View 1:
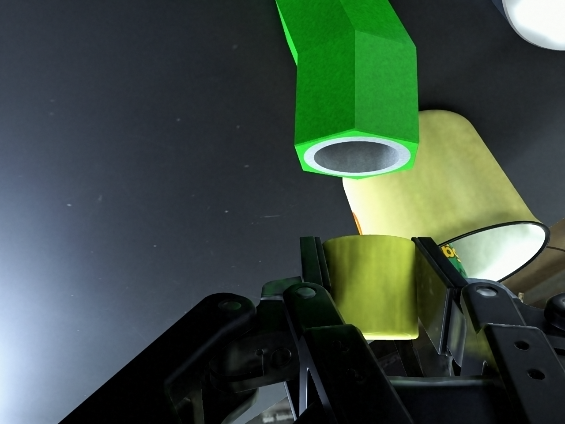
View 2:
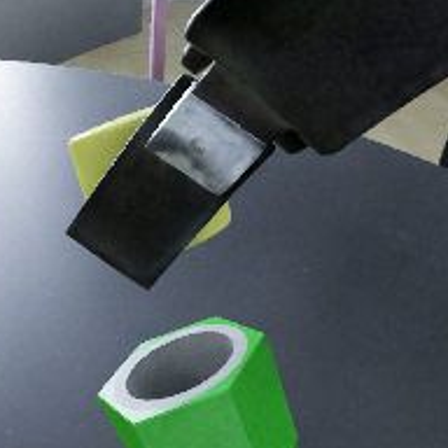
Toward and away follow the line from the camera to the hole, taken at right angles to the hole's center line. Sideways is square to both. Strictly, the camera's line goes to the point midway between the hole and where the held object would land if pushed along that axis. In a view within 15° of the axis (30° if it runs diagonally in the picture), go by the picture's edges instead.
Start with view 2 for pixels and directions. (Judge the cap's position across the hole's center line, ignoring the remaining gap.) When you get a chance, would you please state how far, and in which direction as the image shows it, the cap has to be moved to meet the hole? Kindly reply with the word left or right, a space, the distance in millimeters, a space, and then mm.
left 8.3 mm

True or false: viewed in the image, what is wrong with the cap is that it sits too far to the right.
True

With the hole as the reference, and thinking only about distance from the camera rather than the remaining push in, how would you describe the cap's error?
Closer to the camera than the target

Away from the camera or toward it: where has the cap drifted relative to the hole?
Toward it
